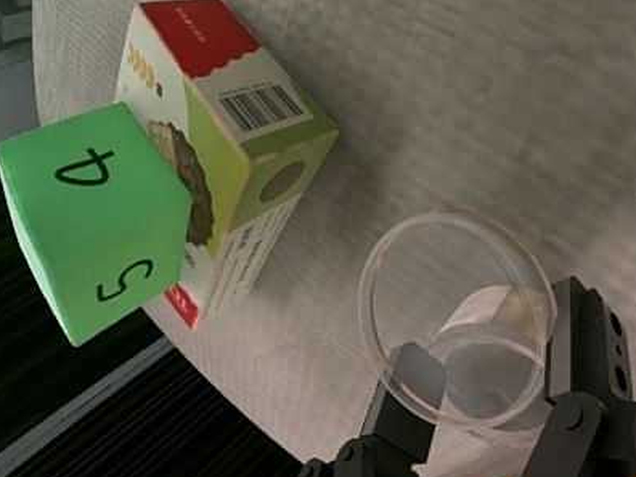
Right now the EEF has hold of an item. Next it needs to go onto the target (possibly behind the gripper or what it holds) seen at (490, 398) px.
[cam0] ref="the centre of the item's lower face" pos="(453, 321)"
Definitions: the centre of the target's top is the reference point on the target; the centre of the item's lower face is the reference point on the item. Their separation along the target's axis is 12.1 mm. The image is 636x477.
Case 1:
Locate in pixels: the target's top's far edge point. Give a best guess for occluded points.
(463, 433)
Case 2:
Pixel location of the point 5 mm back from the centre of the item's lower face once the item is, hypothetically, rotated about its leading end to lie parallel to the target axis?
(445, 331)
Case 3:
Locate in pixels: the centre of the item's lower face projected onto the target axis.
(477, 422)
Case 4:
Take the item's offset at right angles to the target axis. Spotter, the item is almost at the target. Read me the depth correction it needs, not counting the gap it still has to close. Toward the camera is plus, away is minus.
-37.7 mm
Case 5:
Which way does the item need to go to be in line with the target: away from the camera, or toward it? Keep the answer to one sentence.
It needs to go away from the camera.
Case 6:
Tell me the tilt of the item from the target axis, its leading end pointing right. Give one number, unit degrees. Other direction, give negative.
16
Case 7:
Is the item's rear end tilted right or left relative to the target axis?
left
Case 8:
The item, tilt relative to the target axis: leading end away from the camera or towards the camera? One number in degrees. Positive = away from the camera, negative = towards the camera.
16
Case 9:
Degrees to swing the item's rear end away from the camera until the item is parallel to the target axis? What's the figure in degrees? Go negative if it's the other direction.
16
